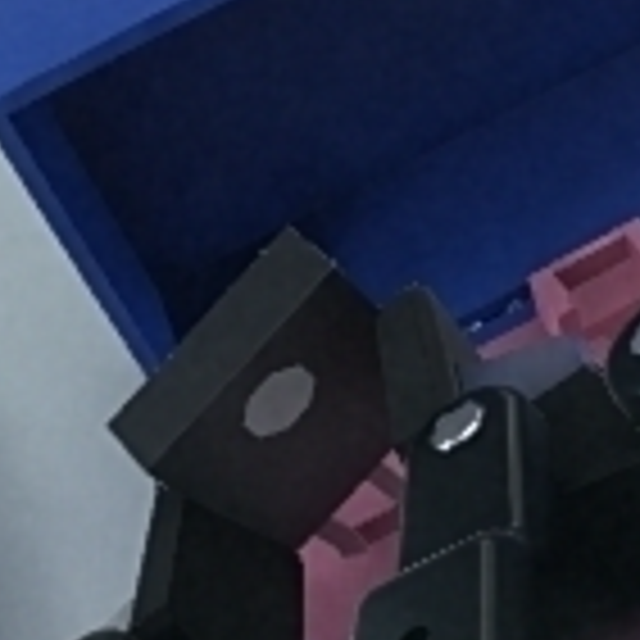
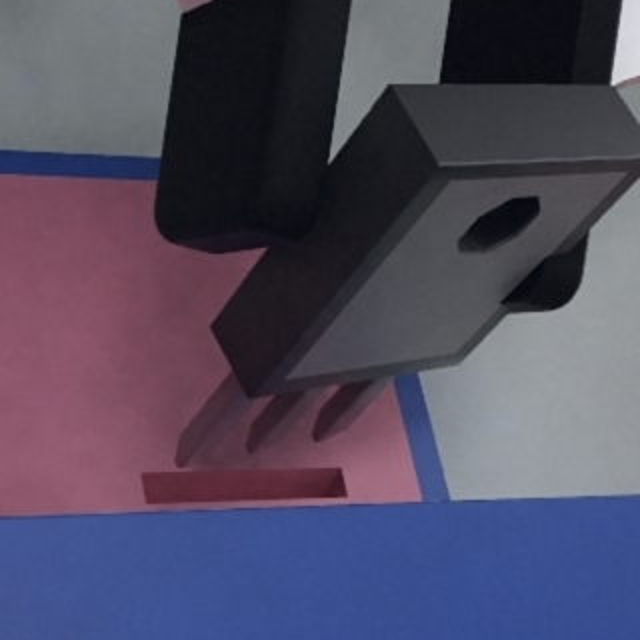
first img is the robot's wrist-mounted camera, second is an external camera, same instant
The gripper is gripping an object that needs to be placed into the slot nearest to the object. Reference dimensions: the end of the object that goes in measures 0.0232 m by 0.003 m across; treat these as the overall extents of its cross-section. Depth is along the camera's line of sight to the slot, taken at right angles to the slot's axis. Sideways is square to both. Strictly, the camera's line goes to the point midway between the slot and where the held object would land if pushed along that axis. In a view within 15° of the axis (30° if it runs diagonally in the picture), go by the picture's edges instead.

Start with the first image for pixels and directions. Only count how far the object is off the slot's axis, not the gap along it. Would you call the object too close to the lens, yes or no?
Yes
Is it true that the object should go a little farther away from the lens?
Yes
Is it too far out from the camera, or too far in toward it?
Too far in toward the camera, 1.6 mm.
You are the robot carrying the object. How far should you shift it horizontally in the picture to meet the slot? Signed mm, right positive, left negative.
-0.9 mm
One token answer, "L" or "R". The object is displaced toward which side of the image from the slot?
R
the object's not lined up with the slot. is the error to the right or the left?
to the right
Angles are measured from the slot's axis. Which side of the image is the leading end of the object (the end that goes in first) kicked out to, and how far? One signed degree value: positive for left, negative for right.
-12.2°
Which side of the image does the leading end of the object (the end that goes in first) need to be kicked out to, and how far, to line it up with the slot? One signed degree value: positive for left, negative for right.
12.2°
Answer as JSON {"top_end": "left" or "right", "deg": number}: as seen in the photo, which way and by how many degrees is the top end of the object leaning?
{"top_end": "left", "deg": 12.2}
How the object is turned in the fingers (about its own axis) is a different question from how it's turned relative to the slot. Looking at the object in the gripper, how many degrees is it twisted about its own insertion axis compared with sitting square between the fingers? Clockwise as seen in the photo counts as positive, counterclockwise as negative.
-18.0°
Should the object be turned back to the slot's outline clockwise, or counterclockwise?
clockwise
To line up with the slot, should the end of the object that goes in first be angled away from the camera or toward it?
toward
